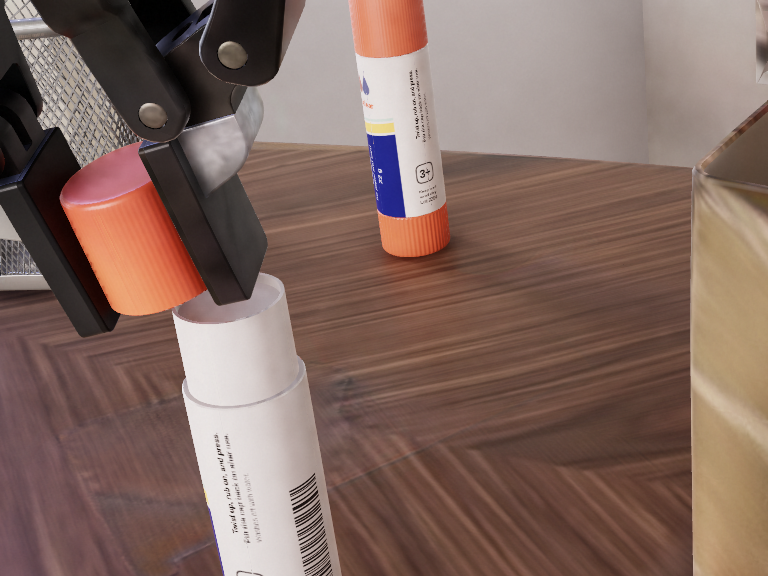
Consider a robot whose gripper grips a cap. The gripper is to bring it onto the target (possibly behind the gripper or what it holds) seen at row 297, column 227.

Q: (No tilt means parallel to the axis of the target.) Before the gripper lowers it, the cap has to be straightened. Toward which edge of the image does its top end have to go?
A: Right
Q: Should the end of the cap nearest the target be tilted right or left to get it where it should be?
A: left
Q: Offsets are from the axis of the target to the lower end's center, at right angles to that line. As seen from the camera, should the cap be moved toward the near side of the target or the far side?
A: far
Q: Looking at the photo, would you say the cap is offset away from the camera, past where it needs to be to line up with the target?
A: No
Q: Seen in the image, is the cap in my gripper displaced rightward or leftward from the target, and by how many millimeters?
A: Leftward, 11 mm
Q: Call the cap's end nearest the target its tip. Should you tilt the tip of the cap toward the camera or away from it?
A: toward
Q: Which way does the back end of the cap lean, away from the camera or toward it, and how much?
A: Toward the camera, 2 degrees.
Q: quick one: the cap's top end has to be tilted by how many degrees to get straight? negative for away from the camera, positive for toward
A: -2°
